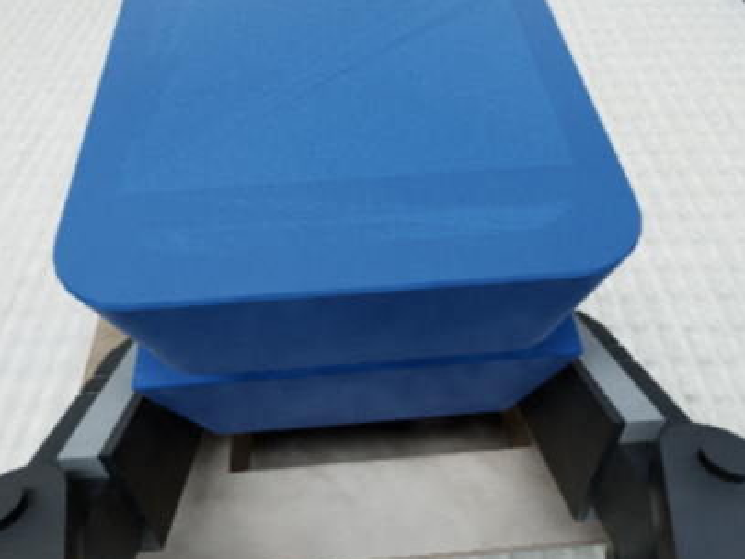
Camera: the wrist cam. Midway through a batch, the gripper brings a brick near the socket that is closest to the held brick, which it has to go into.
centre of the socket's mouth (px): (369, 325)
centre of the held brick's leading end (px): (354, 293)
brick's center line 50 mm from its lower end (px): (344, 131)
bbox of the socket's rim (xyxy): [228, 217, 532, 473]
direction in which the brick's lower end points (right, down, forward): [0.00, 0.44, 0.90]
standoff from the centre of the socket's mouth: 3.7 mm
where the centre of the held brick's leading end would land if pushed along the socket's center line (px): (354, 301)

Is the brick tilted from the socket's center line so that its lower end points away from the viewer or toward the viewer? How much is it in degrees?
away, 4 degrees

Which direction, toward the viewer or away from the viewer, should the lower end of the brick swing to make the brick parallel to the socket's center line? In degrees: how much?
toward, 4 degrees

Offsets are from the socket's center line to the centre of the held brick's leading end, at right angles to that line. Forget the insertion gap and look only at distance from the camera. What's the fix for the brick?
Move it toward the camera.

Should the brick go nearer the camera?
Yes

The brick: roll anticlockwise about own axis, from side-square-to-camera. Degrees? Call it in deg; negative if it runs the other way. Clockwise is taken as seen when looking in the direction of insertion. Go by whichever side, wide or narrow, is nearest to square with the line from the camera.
1

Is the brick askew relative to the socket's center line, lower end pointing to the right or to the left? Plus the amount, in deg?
left, 1 degree
